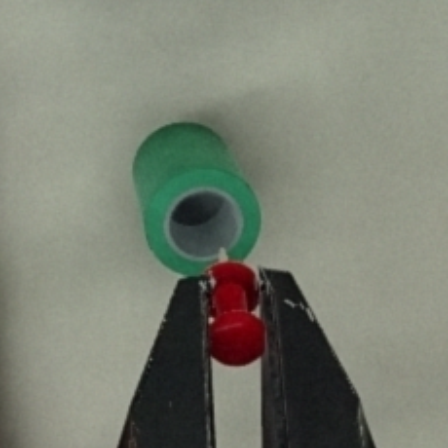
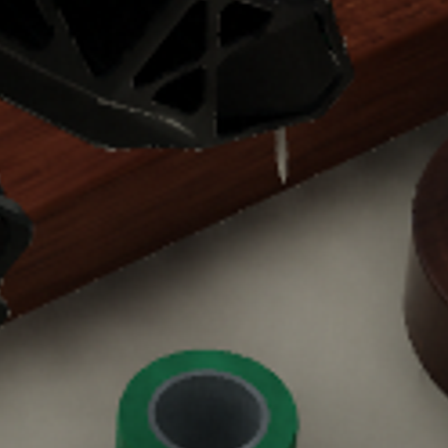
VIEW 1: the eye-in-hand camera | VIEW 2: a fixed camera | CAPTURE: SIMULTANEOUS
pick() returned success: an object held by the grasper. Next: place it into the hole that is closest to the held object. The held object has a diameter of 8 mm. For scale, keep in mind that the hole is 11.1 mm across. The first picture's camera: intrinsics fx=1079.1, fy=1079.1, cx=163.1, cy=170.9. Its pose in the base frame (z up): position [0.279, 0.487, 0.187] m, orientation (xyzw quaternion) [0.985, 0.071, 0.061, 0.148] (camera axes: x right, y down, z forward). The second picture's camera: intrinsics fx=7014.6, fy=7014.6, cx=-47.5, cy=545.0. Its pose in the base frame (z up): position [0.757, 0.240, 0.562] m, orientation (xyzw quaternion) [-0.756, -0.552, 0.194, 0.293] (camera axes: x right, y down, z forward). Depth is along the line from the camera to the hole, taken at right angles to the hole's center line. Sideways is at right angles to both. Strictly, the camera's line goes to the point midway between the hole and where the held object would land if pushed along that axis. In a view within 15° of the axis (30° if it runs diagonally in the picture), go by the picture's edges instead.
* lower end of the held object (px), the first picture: (221, 247)
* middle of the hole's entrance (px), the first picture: (203, 224)
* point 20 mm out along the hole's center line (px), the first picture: (222, 273)
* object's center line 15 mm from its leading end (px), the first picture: (230, 303)
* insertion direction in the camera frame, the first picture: [-0.10, -0.30, 0.95]
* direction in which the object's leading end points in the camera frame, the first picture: [-0.02, -0.38, 0.92]
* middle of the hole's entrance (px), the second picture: (208, 414)
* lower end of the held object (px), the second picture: (283, 182)
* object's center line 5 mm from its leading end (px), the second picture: (281, 146)
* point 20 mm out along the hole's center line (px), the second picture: (219, 281)
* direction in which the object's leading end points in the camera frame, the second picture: [0.08, 0.67, 0.73]
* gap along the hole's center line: 29.2 mm
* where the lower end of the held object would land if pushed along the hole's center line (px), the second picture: (265, 379)
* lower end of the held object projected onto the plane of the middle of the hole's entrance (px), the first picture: (193, 178)
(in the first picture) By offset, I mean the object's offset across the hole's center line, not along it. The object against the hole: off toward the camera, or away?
toward the camera
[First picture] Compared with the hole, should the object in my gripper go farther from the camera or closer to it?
It should go farther from the camera.
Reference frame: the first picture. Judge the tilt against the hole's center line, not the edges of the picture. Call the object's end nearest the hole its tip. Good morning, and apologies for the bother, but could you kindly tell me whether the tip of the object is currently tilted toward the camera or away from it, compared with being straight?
Toward
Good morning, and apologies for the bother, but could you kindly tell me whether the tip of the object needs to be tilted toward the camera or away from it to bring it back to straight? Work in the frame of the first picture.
Away
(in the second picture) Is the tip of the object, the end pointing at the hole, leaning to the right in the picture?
Yes
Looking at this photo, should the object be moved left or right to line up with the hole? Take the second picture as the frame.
It should be moved left.
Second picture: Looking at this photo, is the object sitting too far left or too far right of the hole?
It's sitting too far right.
